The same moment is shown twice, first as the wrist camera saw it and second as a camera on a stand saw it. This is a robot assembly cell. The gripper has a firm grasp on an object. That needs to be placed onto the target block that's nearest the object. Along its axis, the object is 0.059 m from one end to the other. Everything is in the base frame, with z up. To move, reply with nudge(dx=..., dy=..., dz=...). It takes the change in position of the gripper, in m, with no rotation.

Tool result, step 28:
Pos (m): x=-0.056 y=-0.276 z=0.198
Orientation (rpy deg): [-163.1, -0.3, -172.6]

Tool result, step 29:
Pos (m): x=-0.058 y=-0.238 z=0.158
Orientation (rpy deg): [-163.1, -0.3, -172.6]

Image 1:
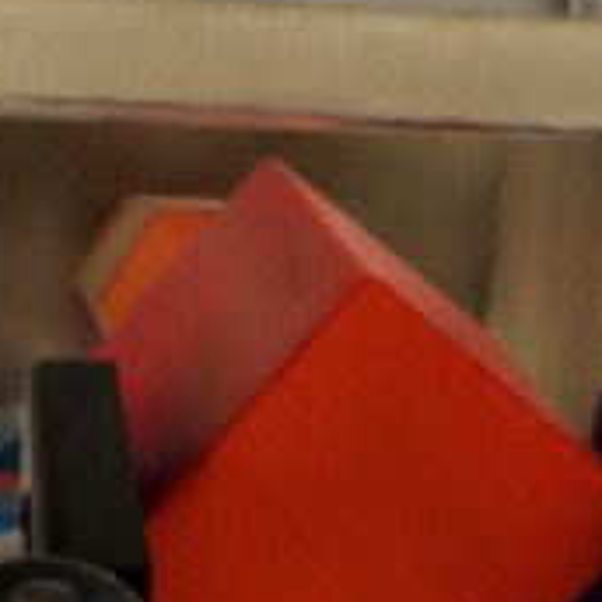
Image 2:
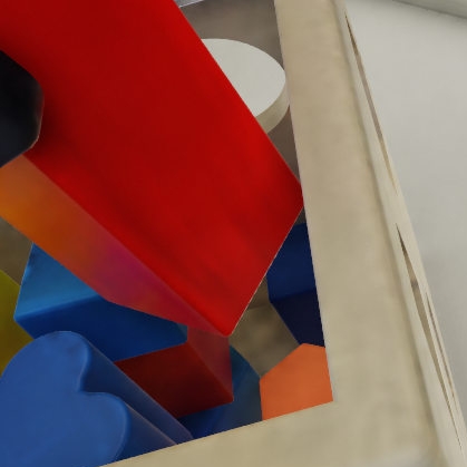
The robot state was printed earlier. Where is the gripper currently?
x=-0.058 y=-0.238 z=0.158

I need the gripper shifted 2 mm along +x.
nudge(dx=0.002, dy=0.000, dz=0.000)

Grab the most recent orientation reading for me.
[-163.1, -0.3, -172.6]

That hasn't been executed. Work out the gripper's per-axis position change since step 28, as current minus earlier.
x=-0.002 y=0.038 z=-0.040
